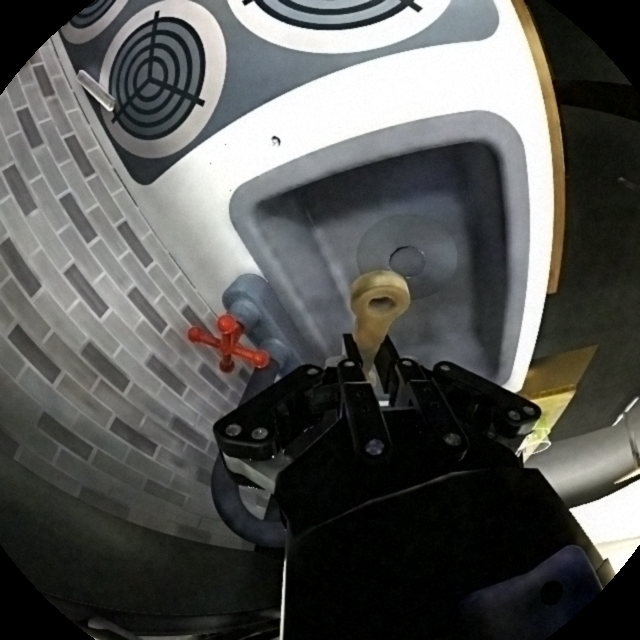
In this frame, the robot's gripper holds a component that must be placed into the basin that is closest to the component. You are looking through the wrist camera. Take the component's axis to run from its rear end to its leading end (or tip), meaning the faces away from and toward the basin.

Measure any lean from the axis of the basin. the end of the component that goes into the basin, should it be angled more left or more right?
right
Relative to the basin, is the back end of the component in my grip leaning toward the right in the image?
Yes
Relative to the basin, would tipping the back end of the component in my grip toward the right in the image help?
No
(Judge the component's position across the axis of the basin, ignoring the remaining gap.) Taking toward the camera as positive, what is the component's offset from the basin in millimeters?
-10.1 mm
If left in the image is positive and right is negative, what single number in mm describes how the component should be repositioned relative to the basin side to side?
-29.7 mm
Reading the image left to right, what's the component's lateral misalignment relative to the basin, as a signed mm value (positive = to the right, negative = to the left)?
-29.7 mm
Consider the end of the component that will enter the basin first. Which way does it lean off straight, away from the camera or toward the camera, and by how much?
Toward the camera, 11°
